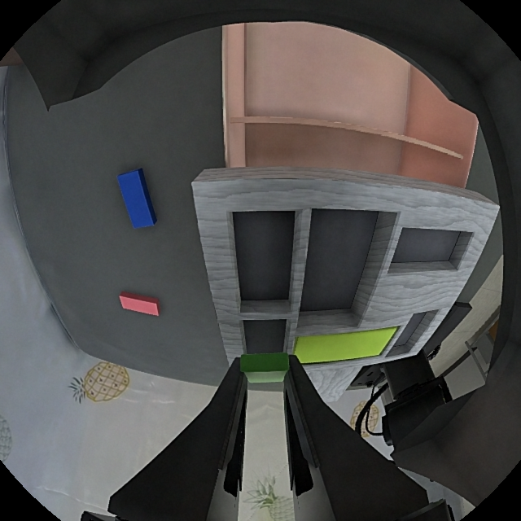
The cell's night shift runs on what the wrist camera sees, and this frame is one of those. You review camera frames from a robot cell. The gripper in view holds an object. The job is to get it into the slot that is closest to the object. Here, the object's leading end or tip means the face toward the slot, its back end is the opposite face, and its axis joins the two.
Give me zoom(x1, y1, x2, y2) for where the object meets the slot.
zoom(210, 290, 320, 400)
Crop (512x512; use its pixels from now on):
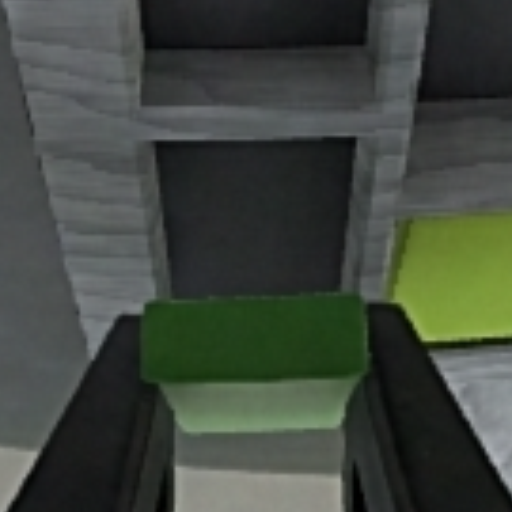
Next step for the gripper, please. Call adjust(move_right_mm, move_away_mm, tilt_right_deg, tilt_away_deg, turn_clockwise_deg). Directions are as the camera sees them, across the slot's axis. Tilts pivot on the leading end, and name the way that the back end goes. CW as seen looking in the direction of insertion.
adjust(0.3, 0.1, -1, -18, 2)
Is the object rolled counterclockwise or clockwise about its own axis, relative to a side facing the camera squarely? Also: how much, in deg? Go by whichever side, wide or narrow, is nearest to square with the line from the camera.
Counterclockwise, 1°
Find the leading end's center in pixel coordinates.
(256, 341)
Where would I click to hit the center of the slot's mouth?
(257, 272)
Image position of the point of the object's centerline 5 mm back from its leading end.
(258, 387)
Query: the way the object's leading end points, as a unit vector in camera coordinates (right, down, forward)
[-0.03, -0.80, 0.60]
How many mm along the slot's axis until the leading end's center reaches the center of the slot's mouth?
9 mm
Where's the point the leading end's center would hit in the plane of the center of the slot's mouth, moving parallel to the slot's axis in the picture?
(255, 272)
